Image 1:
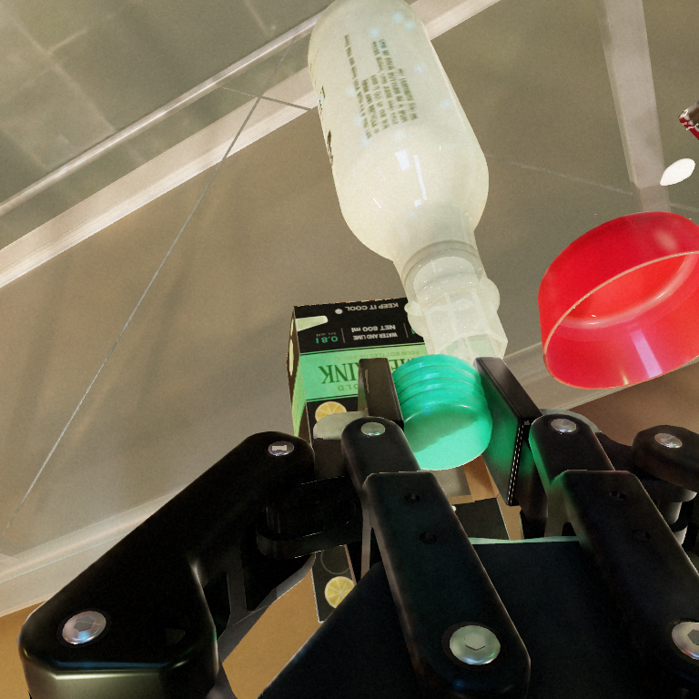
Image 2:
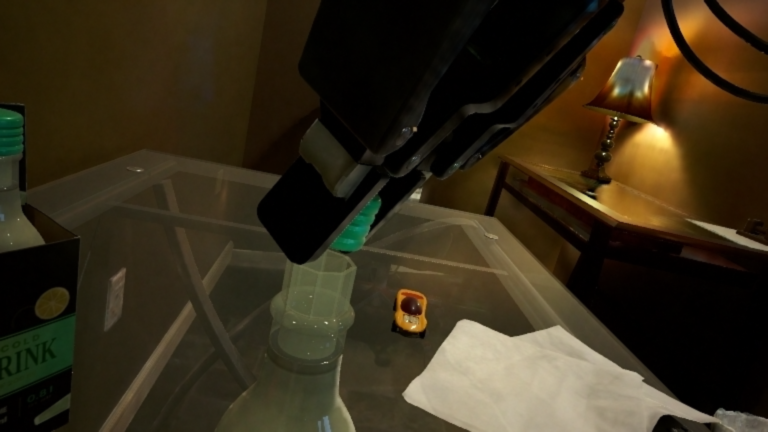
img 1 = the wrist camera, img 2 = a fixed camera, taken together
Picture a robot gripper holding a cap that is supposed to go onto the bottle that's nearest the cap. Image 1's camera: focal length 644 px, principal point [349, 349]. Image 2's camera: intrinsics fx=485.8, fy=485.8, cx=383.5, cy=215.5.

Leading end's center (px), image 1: [431, 388]
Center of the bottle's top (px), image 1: [469, 355]
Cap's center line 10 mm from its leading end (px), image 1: [437, 417]
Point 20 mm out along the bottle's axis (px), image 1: [491, 421]
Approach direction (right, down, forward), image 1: [-0.15, -0.78, 0.61]
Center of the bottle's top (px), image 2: [322, 260]
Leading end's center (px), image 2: [323, 232]
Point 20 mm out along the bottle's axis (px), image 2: [335, 195]
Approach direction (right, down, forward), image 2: [-0.21, 0.94, 0.26]
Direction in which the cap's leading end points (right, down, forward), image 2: [-0.41, 0.89, 0.21]
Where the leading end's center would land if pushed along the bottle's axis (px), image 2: [321, 245]
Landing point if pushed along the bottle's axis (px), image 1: [428, 375]
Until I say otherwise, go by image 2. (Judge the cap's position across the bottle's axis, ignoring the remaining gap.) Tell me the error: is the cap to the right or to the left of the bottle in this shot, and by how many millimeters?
To the left, 1.3 millimeters
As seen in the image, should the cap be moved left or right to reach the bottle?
Right
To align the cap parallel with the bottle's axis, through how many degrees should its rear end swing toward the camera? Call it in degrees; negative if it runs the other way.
1
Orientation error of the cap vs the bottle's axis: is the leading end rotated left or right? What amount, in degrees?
Left, 12°
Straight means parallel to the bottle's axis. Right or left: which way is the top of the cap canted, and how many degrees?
Right, 12 degrees
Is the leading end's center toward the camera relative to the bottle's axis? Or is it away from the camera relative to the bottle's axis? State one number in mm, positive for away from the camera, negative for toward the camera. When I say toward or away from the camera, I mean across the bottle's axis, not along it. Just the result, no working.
12.1
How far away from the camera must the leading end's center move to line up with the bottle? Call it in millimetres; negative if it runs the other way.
-12.1
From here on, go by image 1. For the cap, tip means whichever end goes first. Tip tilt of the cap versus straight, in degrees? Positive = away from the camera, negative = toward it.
+11°
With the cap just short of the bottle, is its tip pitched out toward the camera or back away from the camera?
Back away from the camera
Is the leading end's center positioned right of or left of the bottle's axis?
Left
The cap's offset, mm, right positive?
-11.7 mm
